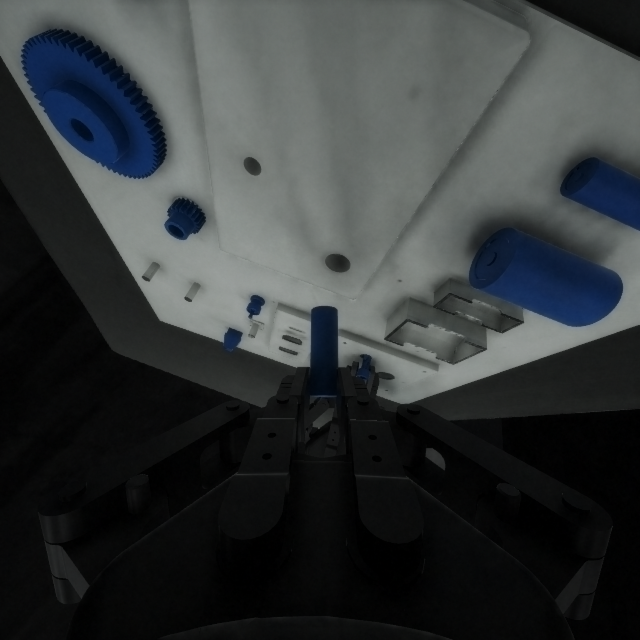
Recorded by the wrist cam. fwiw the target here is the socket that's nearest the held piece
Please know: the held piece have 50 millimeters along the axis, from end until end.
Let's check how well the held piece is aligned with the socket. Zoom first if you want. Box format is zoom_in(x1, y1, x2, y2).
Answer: zoom_in(210, 210, 400, 400)
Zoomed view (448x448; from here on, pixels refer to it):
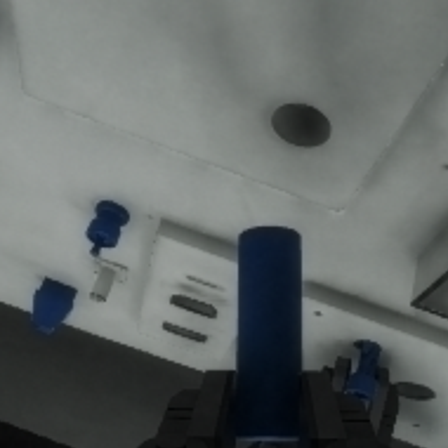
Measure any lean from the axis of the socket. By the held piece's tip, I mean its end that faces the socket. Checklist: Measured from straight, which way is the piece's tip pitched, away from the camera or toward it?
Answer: The tip is pitched 12° toward the camera.
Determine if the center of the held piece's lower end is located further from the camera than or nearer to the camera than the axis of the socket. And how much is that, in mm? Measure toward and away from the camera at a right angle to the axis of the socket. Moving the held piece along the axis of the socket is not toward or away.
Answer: 4.5 mm further
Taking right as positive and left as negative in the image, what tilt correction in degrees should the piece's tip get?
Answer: 16°
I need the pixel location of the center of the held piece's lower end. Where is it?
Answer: (269, 235)
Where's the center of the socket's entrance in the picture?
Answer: (301, 126)
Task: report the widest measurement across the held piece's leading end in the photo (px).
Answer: 63
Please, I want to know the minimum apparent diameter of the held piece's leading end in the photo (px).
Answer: 20
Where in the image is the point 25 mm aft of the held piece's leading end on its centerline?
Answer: (269, 332)
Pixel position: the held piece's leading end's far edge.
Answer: (265, 244)
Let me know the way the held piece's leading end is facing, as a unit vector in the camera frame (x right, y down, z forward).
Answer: [0.01, -0.96, 0.28]
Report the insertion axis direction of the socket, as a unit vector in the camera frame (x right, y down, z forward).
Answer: [0.26, -0.83, 0.49]
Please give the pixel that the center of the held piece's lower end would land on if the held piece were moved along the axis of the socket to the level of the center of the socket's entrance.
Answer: (300, 137)
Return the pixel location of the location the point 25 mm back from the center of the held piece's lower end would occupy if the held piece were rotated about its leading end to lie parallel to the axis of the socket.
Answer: (243, 321)
